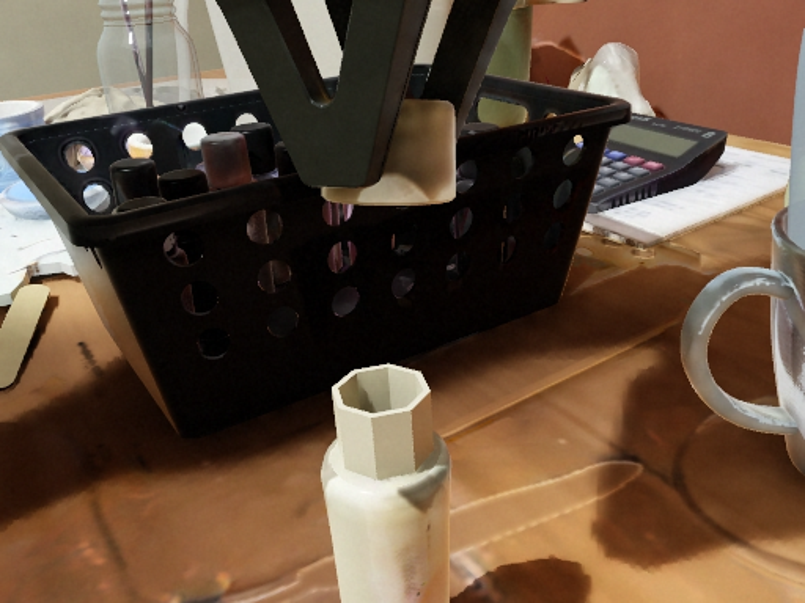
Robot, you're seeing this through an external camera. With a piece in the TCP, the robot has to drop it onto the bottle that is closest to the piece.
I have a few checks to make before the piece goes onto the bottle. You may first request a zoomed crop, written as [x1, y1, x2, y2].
[90, 80, 550, 540]
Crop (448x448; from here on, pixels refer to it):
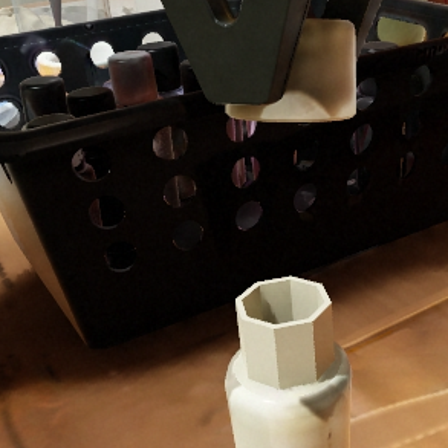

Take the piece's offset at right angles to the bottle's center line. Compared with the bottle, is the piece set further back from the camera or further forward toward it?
Further back

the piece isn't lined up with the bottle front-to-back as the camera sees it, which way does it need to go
forward, toward the camera

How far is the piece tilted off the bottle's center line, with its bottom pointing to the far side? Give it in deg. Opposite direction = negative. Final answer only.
-14

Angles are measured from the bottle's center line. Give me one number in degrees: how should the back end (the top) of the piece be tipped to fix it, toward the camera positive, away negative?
+14°

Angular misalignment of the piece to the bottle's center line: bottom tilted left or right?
left

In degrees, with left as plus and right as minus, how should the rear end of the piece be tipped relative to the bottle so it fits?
+4°

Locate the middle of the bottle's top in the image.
(283, 300)

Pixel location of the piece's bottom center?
(291, 117)

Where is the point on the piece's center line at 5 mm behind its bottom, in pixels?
(291, 93)

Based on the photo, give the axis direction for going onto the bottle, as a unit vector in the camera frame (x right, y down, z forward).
[0.06, 0.90, 0.43]

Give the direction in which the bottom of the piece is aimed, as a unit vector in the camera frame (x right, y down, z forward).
[0.00, 0.98, 0.20]

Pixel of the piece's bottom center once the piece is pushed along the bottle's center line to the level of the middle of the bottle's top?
(304, 295)

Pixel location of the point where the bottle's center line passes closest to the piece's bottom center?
(268, 121)
